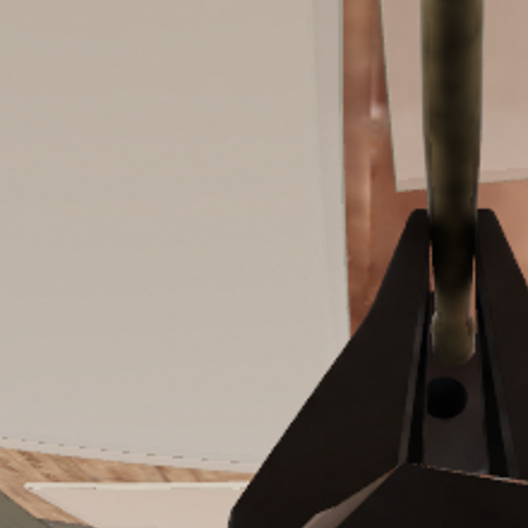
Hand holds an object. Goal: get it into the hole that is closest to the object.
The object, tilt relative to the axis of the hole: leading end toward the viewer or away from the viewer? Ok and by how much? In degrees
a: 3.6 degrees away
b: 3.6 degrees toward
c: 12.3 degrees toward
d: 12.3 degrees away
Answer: b
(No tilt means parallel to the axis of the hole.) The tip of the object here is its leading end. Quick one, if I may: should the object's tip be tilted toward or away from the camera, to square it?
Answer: Away
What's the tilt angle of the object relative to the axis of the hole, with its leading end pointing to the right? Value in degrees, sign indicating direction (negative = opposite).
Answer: 0.8
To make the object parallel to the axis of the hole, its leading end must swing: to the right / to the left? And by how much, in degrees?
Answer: 0.8 degrees left
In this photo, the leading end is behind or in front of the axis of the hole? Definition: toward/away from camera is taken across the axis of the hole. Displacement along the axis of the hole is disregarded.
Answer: Behind
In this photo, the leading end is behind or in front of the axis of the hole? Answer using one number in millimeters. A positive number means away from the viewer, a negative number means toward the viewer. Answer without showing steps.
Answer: 2.6
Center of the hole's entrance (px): (444, 397)
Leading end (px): (453, 349)
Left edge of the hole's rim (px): (420, 397)
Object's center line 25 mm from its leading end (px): (453, 281)
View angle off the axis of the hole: 27.0 degrees
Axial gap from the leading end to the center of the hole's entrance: 20.0 mm
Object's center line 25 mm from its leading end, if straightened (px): (454, 287)
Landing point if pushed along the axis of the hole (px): (452, 388)
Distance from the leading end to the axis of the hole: 3.5 mm
